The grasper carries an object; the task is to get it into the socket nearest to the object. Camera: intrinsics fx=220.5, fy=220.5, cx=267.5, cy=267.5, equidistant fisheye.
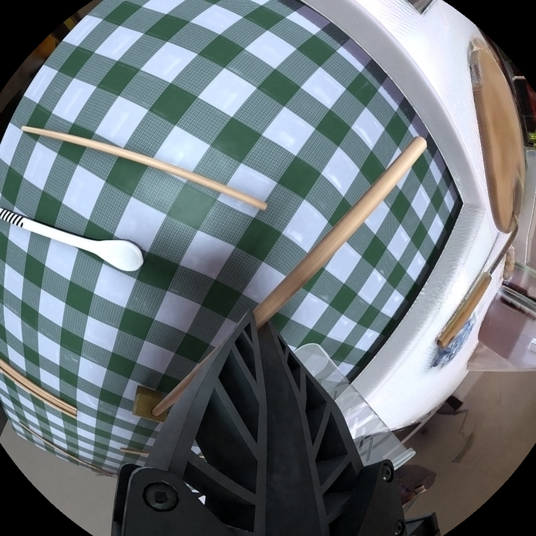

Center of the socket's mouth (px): (155, 412)
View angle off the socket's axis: 10°

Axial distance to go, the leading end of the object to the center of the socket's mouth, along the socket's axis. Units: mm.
Unclear from nearly end-on: roughly 0 to 8 mm. A look from the side would settle it.
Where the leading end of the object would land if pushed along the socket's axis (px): (154, 412)
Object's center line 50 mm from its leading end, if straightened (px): (166, 412)
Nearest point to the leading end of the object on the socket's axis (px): (156, 411)

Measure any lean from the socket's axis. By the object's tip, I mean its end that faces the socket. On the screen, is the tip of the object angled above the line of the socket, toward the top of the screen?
No

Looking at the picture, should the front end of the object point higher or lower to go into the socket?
higher

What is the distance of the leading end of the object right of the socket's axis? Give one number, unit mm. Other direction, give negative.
-1.2

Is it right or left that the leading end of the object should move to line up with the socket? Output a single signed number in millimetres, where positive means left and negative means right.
-1.2
